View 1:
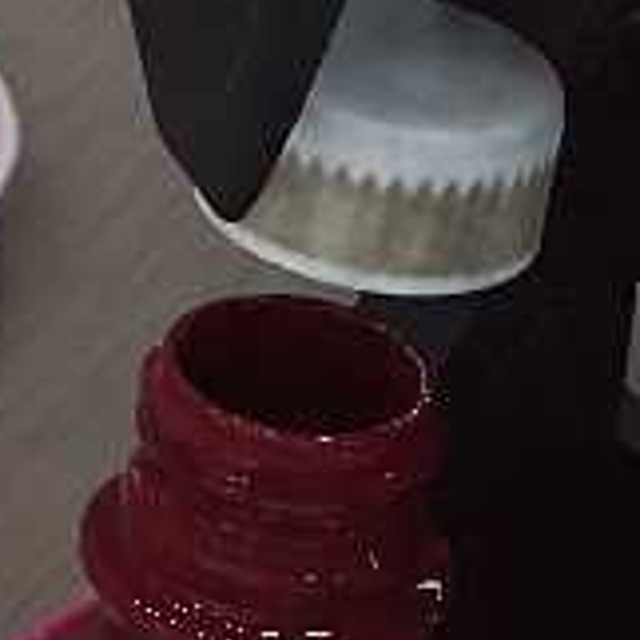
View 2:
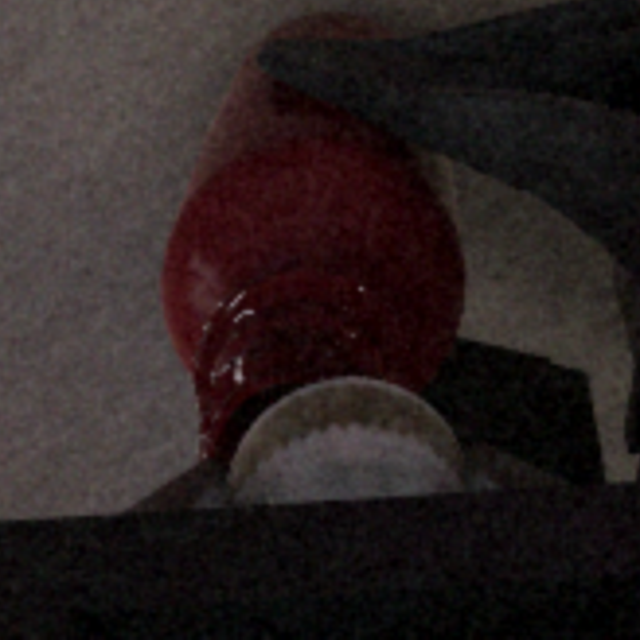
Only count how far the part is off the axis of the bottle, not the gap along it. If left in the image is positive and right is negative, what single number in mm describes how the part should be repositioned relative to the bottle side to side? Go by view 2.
+7 mm
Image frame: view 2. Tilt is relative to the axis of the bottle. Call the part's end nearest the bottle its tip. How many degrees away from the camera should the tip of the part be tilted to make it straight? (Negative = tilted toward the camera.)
-2°
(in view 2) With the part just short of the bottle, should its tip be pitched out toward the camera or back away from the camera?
Out toward the camera
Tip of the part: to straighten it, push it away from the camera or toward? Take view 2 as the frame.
Toward
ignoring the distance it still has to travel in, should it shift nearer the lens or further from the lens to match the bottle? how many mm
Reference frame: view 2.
further from the lens, 4 mm
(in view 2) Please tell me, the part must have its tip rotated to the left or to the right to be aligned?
To the right.
